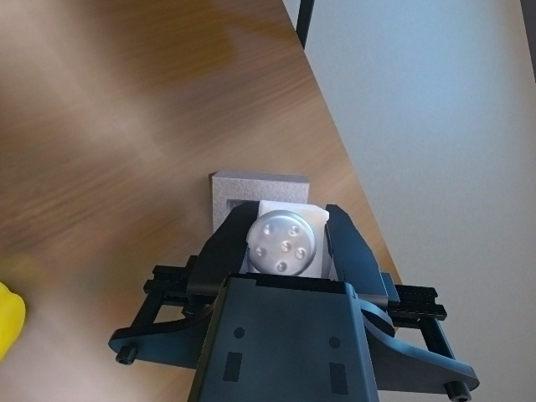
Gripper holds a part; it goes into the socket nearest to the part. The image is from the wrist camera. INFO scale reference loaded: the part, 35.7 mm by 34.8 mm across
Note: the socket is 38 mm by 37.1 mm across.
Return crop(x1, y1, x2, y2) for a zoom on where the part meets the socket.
crop(200, 160, 440, 400)
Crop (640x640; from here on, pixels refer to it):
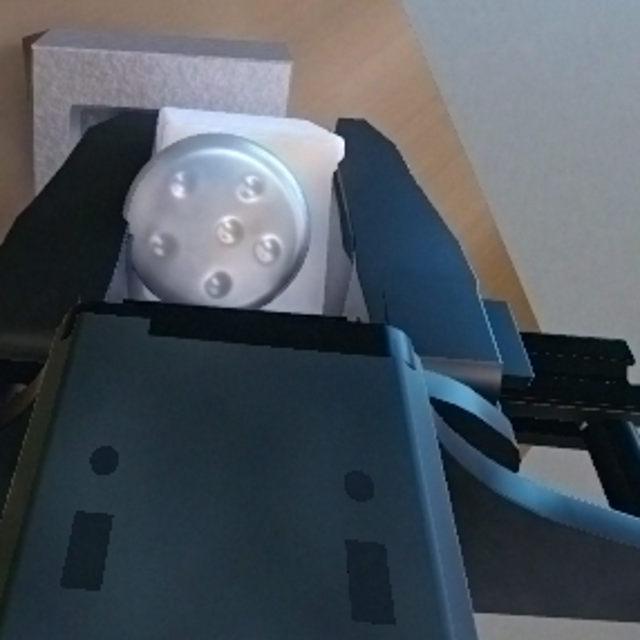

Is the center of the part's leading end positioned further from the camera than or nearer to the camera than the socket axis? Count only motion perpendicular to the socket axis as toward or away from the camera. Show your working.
Leading end at (225, 187), socket at (142, 179)
Gap along the axis ≈ 7.7 mm
Pushed straight in, it lands at (225, 174)
Its miss has a component of 15.0 px nearer to the camera
Scale that way ≈ 3.74 px/mm
Offset = 15.0 / 3.74 = 4.0 mm
So: Nearer

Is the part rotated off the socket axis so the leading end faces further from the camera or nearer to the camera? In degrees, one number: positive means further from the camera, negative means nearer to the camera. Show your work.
If it were straight, the part would be seen about 24° from end-on
It's seen about 7° from end-on
Its back end leans 24 - 7 = 17° nearer to the camera, so its leading end points further from the camera
So: 17

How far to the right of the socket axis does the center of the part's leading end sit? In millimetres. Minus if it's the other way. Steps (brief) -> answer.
Leading end at (225, 187), socket at (142, 179)
Gap along the axis ≈ 7.7 mm
Pushed straight in, it lands at (225, 174)
Its miss has a component of 81.2 px to the right
Scale that way ≈ 4.07 px/mm
Offset = 81.2 / 4.07 = 20.0 mm
So: 20.0

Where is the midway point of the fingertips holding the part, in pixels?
(238, 158)

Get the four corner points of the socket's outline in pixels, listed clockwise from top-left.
(66, 103), (224, 113), (214, 251), (66, 240)

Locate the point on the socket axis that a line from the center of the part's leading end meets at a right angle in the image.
(139, 192)
